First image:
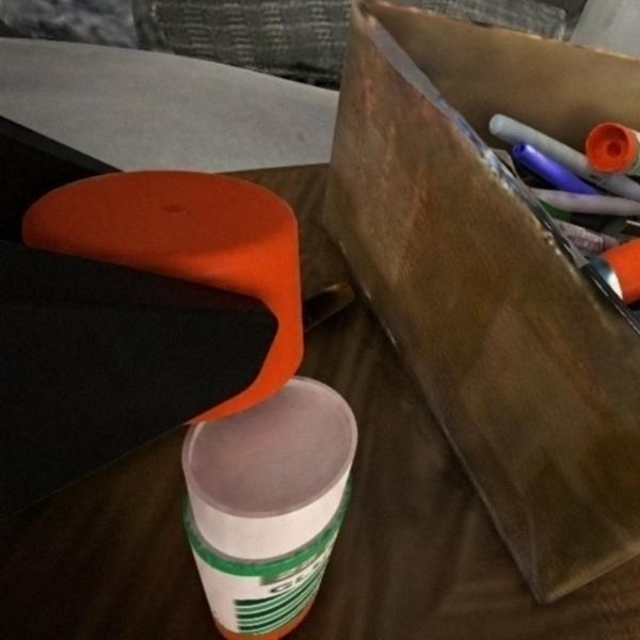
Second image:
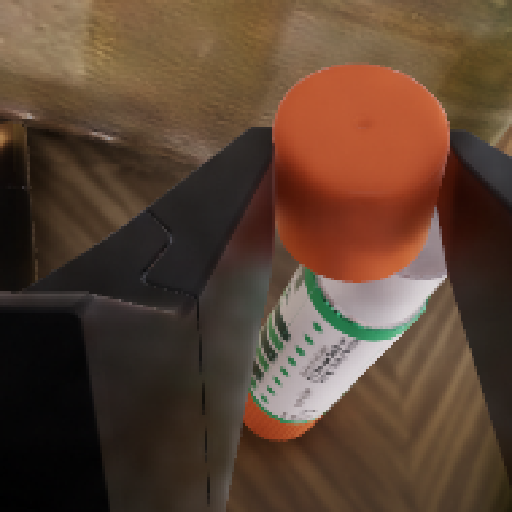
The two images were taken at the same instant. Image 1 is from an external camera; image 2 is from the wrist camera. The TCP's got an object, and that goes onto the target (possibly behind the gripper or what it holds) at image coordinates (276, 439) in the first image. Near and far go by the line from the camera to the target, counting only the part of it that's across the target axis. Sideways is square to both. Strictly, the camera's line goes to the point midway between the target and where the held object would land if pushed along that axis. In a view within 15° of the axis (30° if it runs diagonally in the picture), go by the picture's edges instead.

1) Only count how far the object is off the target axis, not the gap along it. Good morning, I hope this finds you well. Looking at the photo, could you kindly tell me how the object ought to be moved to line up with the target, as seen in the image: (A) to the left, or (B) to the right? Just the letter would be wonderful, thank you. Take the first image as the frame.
B
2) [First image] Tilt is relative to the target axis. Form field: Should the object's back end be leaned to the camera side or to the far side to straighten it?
The back end should be leaned 15° to the camera side.
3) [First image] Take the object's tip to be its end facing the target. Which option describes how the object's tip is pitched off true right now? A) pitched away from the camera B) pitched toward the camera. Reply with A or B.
B
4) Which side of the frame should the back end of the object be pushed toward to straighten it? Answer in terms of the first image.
Right
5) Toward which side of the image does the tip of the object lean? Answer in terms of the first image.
Right
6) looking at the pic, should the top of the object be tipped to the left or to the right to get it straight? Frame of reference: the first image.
right
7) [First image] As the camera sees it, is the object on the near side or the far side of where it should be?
the far side
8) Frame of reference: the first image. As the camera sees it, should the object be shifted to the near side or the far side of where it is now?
the near side
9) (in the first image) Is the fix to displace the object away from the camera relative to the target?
No
